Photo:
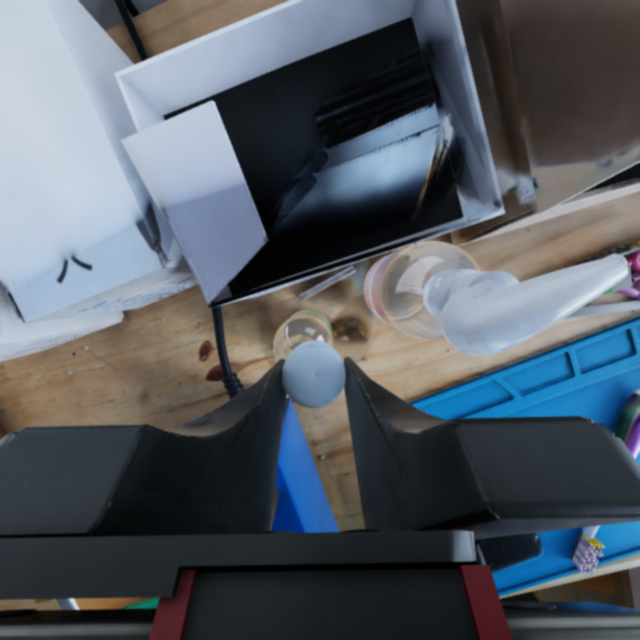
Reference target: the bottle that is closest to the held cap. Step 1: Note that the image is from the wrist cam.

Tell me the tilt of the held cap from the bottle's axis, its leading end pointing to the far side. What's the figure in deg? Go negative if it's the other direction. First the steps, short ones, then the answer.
If it were straight, the held cap would be seen about 18° from end-on
It's seen about 11° from end-on
Its back end leans 18 - 11 = 7° to the near side, so its leading end points to the far side
So: 7
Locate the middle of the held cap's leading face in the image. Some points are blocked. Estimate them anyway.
[314, 367]
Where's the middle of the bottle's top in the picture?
[296, 362]
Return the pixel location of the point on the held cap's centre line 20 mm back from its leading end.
[313, 375]
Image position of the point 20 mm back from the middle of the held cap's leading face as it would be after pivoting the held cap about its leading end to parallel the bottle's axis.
[312, 380]
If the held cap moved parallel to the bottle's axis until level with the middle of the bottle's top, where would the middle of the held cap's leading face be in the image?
[315, 364]
